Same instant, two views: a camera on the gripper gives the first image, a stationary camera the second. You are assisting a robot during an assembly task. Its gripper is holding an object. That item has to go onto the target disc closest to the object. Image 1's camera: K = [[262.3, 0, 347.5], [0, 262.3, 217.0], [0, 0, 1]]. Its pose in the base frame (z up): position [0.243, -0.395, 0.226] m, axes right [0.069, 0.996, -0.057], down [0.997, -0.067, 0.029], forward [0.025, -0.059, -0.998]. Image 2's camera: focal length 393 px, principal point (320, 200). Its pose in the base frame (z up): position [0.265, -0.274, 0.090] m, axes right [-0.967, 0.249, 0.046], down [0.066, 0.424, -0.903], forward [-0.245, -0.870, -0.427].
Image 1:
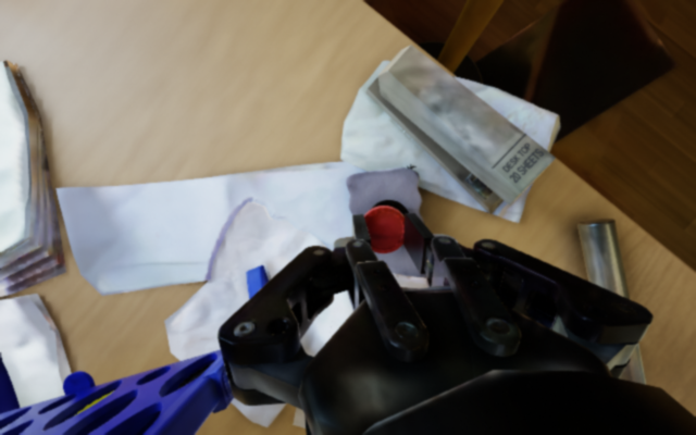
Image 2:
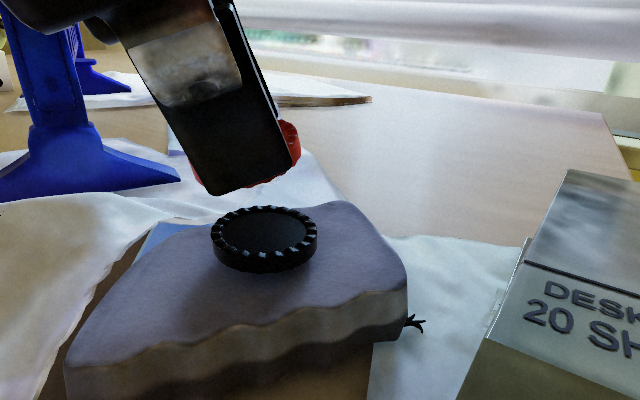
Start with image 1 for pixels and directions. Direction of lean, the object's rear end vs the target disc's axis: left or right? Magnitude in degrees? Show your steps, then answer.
Leading end at (383, 228)
10 mm back along its center line: (386, 232)
If it were straight, that would be at (384, 229)
The difference has a component of 1.9 px right
At about 1.6 px/mm, that's 1.9 / 1.6 = 1.2 mm
Its rear end leans asin(1.2 / 10) = 7° that way, so its leading end points left
So: 7 deg right
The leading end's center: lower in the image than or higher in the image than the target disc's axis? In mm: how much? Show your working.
Leading end at (383, 228), target disc at (389, 221)
Gap along the axis ≈ 19.0 mm
Pushed straight on, it lands at (381, 226)
Its miss has a component of 5.4 px down in the image
Scale that way ≈ 1.35 px/mm
Offset = 5.4 / 1.35 = 4.0 mm
So: 4.0 mm lower
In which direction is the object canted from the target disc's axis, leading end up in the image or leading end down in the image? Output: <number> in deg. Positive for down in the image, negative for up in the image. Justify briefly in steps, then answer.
Leading end at (383, 228)
10 mm back along its center line: (386, 232)
If it were straight, that would be at (384, 229)
The difference has a component of 3.3 px down in the image
At about 1.59 px/mm, that's 3.3 / 1.59 = 2.1 mm
Its rear end leans asin(2.1 / 10) = 12° that way, so its leading end points up in the image
So: -12
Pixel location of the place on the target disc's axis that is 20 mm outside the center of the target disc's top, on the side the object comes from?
(392, 222)
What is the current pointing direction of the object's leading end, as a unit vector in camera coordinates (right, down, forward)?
[-0.06, -0.24, 0.97]
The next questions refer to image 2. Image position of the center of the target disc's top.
(264, 227)
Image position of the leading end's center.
(248, 160)
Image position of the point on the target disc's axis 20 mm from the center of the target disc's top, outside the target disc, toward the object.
(263, 163)
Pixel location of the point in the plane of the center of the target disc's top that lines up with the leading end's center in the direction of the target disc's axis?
(250, 219)
